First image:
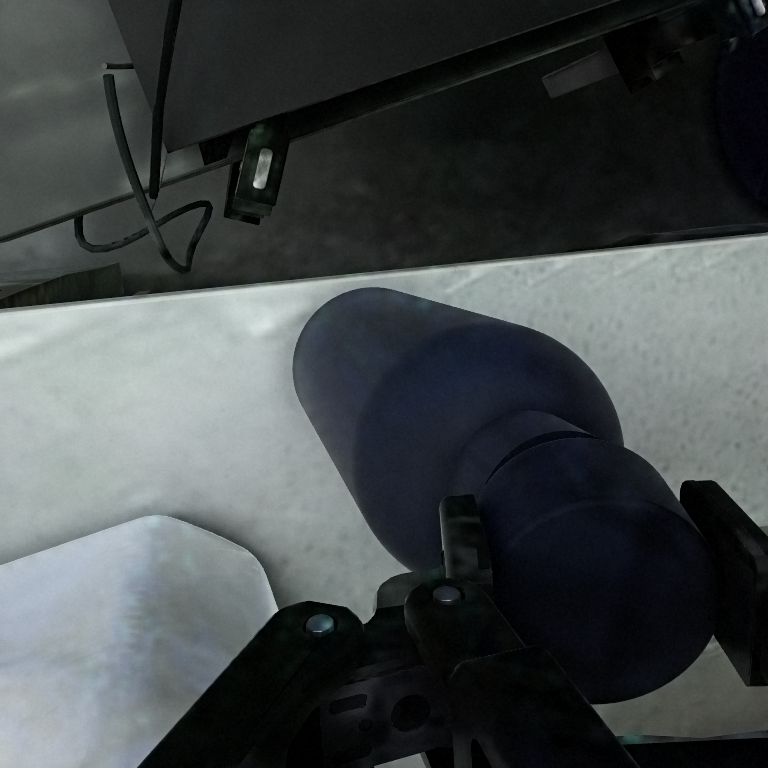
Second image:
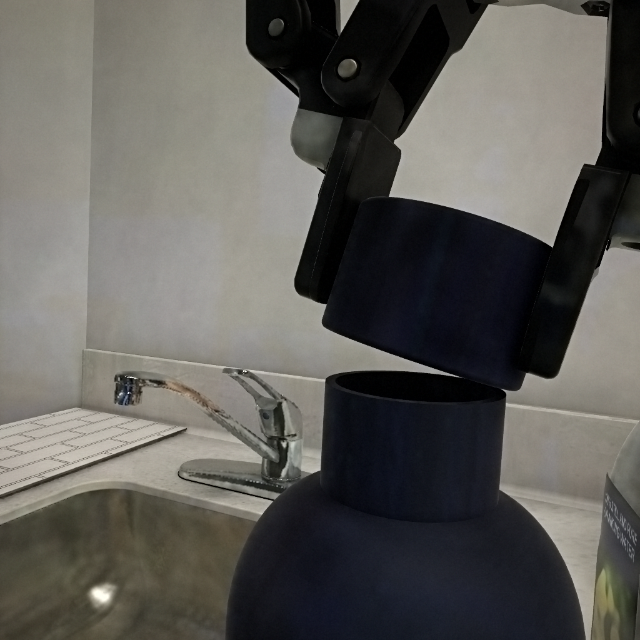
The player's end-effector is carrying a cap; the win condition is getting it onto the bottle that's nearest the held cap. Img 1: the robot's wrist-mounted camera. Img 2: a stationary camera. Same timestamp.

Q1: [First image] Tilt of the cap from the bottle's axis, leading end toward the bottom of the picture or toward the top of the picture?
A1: Up

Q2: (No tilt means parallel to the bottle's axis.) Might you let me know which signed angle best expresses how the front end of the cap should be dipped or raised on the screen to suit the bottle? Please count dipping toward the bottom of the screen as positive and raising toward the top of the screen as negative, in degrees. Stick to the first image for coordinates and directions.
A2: +9°

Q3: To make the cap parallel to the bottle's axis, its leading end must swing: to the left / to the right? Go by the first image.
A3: Left

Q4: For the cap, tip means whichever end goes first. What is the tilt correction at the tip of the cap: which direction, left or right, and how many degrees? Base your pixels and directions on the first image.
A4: Left, 12°

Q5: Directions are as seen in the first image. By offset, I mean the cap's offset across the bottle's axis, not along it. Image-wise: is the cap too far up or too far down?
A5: Too far down

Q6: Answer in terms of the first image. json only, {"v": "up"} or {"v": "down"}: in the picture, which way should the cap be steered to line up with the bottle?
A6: {"v": "up"}
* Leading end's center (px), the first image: (571, 531)
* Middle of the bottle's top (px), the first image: (559, 514)
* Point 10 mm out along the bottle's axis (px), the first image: (579, 530)
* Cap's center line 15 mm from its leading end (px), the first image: (587, 570)
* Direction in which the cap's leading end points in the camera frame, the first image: [0.01, -0.32, 0.95]
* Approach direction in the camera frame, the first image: [-0.20, -0.17, 0.97]
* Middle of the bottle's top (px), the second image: (413, 385)
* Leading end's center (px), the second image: (416, 357)
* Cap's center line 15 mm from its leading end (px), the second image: (439, 288)
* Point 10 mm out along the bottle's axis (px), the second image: (416, 336)
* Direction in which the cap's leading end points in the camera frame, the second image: [-0.31, 0.95, 0.03]
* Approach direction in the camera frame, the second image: [-0.05, 1.00, 0.07]
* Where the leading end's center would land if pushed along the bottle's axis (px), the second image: (414, 383)
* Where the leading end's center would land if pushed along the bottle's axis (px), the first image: (560, 522)
